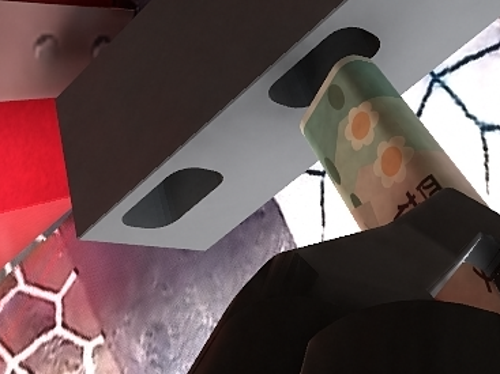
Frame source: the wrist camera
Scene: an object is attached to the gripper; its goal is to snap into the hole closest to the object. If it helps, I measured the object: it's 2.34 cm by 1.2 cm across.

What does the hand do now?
Swing the object's tail end 8° to the left and 12° away from the viewer, pivoting on its leading end. Turn it 12° clockwise, as seen from its tail end. Then push it straight in.
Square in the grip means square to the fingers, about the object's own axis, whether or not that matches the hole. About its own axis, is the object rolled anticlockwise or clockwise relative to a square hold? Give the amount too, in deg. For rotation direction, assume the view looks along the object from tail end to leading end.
anticlockwise, 1°
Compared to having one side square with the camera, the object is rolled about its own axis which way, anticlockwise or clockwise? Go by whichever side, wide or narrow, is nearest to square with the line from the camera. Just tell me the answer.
anticlockwise
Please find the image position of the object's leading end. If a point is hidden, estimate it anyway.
[336, 95]
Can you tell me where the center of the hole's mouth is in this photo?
[324, 69]
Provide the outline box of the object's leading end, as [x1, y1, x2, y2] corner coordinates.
[298, 53, 373, 134]
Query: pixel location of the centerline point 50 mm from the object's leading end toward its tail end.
[452, 263]
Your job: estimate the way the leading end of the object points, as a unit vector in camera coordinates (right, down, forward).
[-0.43, -0.56, 0.71]
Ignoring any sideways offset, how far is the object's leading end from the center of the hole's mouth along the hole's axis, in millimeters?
7.8 mm
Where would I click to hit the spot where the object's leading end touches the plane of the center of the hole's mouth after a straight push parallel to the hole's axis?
[324, 69]
